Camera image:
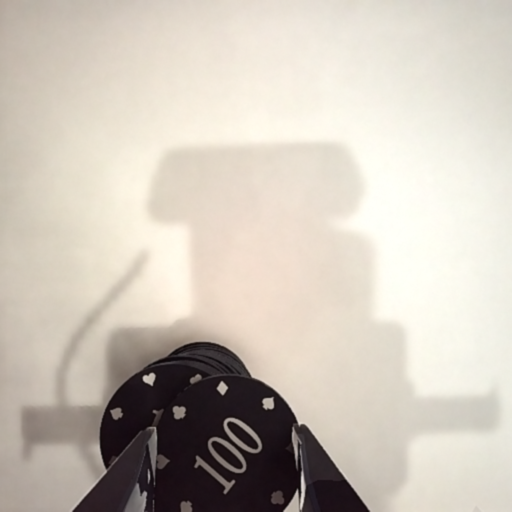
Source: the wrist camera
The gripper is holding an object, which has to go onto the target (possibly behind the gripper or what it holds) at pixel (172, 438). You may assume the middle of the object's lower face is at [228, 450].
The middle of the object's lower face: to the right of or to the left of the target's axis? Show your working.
Leading end at [228, 450], target at [172, 438]
Gap along the axis ≈ 2.0 mm
Pushed straight on, it lands at [229, 446]
Its miss has a component of 56.7 px to the right
Scale that way ≈ 3.8 px/mm
Offset = 56.7 / 3.8 = 14.9 mm
So: Right
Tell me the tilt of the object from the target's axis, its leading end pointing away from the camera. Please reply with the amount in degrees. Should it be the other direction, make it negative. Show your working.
Leading end at [228, 450]
10 mm back along its center line: [226, 466]
If it were straight, that would be at [225, 470]
The difference has a component of 3.5 px nearer to the camera
At about 4.37 px/mm, that's 3.5 / 4.37 = 0.8 mm
Its tail end leans asin(0.8 / 10) = 5° that way, so its leading end points further from the camera
So: 5
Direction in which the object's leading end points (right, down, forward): [-0.01, 0.11, 0.99]
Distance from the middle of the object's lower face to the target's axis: 15.1 mm
